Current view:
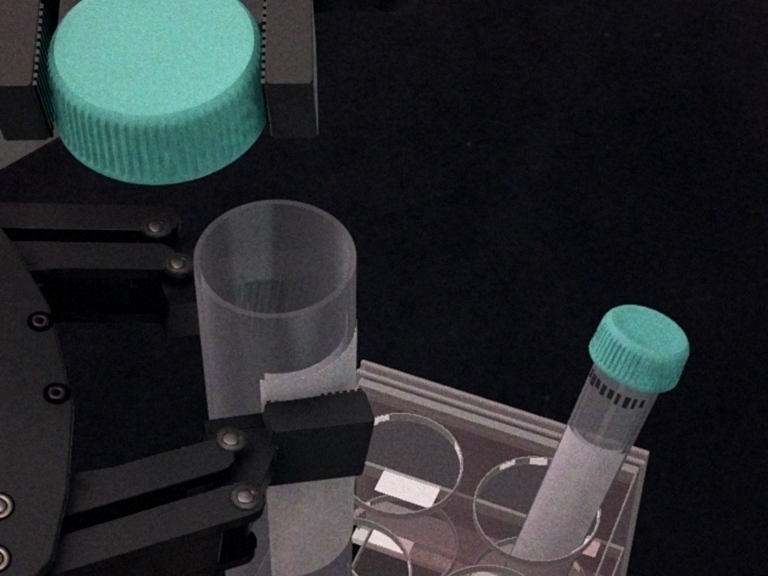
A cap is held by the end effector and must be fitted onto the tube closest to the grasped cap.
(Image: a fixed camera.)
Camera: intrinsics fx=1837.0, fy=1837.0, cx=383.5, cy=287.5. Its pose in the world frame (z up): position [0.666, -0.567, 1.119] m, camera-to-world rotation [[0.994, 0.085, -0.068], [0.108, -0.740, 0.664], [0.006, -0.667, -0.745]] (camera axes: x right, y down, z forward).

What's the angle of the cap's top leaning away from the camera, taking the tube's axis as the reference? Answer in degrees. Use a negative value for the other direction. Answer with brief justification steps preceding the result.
If it were straight, the cap would be seen about 48° from end-on
It's seen about 44° from end-on
Its top leans 48 - 44 = 4° toward the camera, so its bottom points away from the camera
=> -4
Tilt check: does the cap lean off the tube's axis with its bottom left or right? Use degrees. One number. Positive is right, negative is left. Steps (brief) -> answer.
Bottom at (163, 105)
10 mm back along its center line: (156, 60)
If it were straight, that would be at (157, 57)
The difference has a component of 1.3 px left
At about 6.48 px/mm, that's 1.3 / 6.48 = 0.2 mm
Its top leans asin(0.2 / 10) = 1° that way, so its bottom points right
=> 1
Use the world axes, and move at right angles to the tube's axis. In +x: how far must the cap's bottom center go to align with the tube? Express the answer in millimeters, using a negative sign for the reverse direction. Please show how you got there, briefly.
Move right ≈ 16.2 mm, along [0.97, 0.22, 0.00]
Move away from the camera ≈ -3.9 mm, along [-0.22, 0.97, 0.00]
x: 16.2 × 0.97 + -3.9 × -0.22 = 16.6 mm
=> 16.6
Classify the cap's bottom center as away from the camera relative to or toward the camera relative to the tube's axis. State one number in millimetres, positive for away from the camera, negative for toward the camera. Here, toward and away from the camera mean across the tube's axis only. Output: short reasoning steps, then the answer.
Bottom at (163, 105), tube at (274, 256)
Gap along the axis ≈ 33.2 mm
Pushed straight on, it lands at (179, 248)
Its miss has a component of 16.6 px away from the camera
Scale that way ≈ 4.23 px/mm
Offset = 16.6 / 4.23 = 3.9 mm
=> 3.9
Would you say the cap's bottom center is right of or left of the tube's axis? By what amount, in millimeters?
left, 16.2 mm
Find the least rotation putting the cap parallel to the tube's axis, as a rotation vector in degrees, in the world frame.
[-4, 0, 0]
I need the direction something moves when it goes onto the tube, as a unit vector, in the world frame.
[0.00, 0.00, -1.00]
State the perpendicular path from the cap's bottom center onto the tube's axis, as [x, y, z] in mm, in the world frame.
[16.7, -0.2, 0.0]
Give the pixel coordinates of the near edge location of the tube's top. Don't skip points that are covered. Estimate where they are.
(281, 318)
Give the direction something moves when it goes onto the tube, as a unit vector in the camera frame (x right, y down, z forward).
[-0.01, 0.67, 0.74]
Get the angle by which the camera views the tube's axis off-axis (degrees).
43°
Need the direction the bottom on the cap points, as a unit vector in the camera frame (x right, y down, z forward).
[0.01, 0.62, 0.78]
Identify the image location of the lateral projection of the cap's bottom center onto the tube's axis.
(266, 114)
